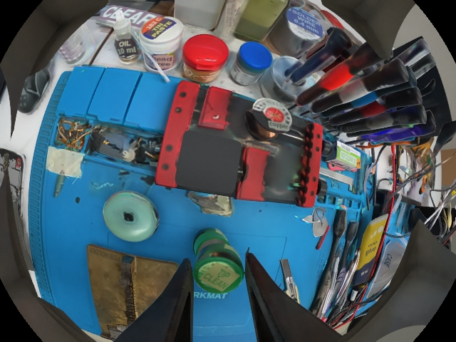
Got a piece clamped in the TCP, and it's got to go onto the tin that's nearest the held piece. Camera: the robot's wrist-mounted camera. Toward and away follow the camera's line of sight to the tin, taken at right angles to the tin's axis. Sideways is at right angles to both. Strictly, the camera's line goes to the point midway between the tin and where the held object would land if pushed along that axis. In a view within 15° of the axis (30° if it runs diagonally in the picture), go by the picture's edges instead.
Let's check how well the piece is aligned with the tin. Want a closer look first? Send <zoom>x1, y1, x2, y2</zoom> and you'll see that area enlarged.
<zoom>150, 200, 250, 300</zoom>
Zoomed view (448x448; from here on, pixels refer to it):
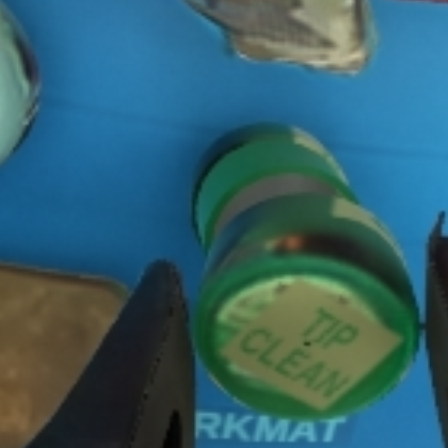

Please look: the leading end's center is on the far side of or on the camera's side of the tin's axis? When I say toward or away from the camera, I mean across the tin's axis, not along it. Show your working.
Leading end at (305, 283), tin at (287, 241)
Gap along the axis ≈ 10.2 mm
Pushed straight on, it lands at (292, 255)
Its miss has a component of 14.6 px away from the camera
Scale that way ≈ 5.49 px/mm
Offset = 14.6 / 5.49 = 2.7 mm
=> Far side

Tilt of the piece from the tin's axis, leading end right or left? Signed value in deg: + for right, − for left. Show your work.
Leading end at (305, 283)
10 mm back along its center line: (306, 316)
If it were straight, that would be at (321, 315)
The difference has a component of 13.7 px left
At about 7.34 px/mm, that's 13.7 / 7.34 = 1.9 mm
Its rear end leans asin(1.9 / 10) = 11° that way, so its leading end points right
=> 11

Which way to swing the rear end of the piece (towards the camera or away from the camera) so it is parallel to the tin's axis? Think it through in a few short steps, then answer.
Leading end at (305, 283)
10 mm back along its center line: (306, 316)
If it were straight, that would be at (321, 315)
The difference has a component of 4.4 px towards the camera
At about 6.01 px/mm, that's 4.4 / 6.01 = 0.7 mm
Its rear end leans asin(0.7 / 10) = 4° that way, so its leading end points away from the camera
=> Away

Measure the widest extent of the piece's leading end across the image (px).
202

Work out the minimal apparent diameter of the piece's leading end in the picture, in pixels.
170

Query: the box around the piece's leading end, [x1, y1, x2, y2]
[204, 193, 406, 364]

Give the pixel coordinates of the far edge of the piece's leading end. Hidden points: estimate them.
(342, 359)

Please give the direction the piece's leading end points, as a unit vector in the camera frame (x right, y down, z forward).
[-0.06, 0.04, 1.00]

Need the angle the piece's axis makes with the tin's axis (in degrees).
12
